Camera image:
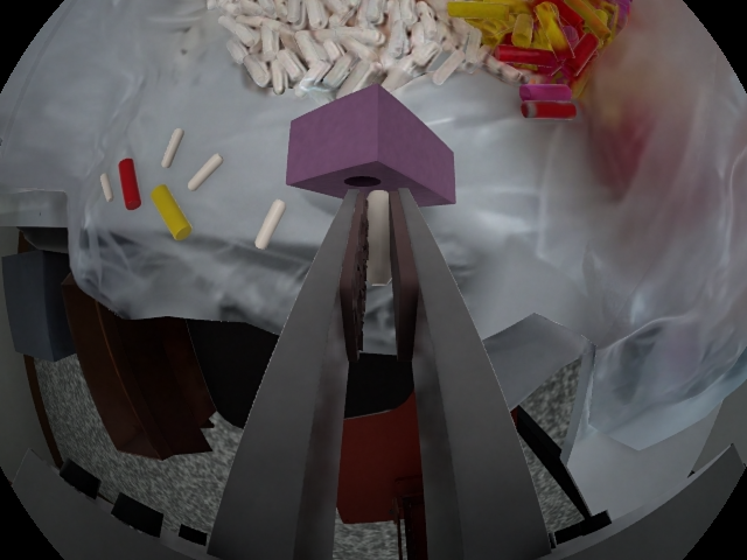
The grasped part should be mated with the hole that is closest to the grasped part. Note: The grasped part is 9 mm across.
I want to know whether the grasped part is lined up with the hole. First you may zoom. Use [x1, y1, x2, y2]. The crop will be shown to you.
[280, 80, 470, 270]
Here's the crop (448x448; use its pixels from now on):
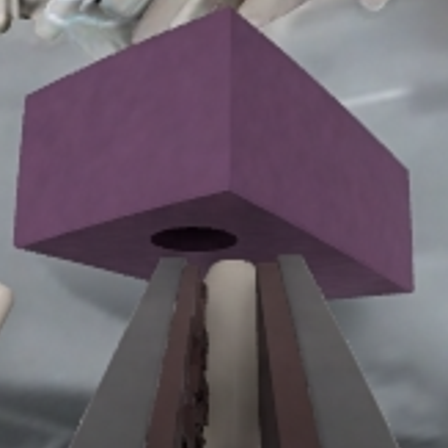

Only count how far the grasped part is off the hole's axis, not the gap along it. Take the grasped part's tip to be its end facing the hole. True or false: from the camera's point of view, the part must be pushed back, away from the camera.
True

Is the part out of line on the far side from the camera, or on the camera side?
On the camera side, 10 mm.

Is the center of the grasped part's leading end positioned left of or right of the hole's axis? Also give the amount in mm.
6 mm right

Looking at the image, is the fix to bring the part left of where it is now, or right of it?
The fix is to bring it left.

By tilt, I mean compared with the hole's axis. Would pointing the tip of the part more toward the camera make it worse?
No

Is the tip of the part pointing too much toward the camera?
No
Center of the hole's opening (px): [194, 240]
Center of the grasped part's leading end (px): [233, 266]
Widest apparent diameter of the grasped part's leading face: 52 px
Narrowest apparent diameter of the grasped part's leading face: 22 px
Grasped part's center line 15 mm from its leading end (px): [233, 361]
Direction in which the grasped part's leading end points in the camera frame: [0.01, -0.99, 0.15]
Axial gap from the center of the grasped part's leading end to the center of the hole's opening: 7 mm
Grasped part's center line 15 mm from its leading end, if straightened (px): [232, 365]
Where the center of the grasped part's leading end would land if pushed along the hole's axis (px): [233, 222]
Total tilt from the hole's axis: 12°
